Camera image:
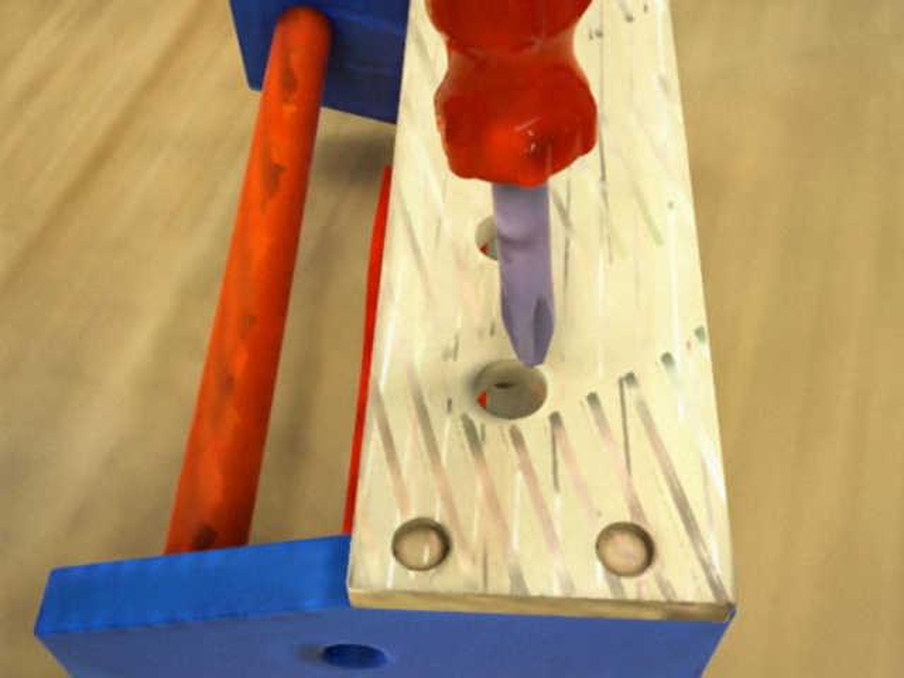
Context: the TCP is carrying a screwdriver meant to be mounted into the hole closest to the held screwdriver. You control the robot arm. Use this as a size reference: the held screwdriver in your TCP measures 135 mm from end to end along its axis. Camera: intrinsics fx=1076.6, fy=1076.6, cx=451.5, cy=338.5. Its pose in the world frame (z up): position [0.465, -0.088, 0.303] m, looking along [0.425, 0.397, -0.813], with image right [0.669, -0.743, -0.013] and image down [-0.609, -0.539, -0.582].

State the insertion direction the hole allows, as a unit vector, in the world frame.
[0.00, 0.00, -1.00]

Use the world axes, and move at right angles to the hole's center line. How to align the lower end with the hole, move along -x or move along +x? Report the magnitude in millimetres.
-x, 2.6 mm

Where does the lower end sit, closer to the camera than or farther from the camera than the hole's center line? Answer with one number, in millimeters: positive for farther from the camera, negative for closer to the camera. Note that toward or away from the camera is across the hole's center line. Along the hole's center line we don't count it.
0.5

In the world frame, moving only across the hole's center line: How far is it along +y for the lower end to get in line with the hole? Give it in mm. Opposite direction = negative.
2.7

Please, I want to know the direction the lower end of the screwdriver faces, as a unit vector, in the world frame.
[-0.01, -0.13, -0.99]

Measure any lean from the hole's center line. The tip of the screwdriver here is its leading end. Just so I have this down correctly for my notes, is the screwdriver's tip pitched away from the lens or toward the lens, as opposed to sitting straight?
Toward

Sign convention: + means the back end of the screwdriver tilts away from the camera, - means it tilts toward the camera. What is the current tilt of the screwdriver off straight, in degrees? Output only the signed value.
+5

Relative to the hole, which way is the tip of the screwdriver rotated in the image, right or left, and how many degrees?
Right, 6 degrees

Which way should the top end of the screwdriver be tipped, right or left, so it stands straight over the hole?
It should be tipped right.

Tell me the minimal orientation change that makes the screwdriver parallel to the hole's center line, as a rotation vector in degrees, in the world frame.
[7, 0, 0]
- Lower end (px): (531, 360)
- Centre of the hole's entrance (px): (511, 387)
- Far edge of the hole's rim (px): (513, 357)
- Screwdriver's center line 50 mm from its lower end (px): (517, 163)
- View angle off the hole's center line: 33 degrees
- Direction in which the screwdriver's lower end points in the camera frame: [0.10, 0.65, 0.75]
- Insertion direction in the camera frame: [0.01, 0.58, 0.81]
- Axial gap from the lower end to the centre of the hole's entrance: 9.4 mm
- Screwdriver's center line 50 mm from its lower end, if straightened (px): (546, 181)
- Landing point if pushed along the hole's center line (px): (529, 387)
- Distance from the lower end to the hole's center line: 3.7 mm
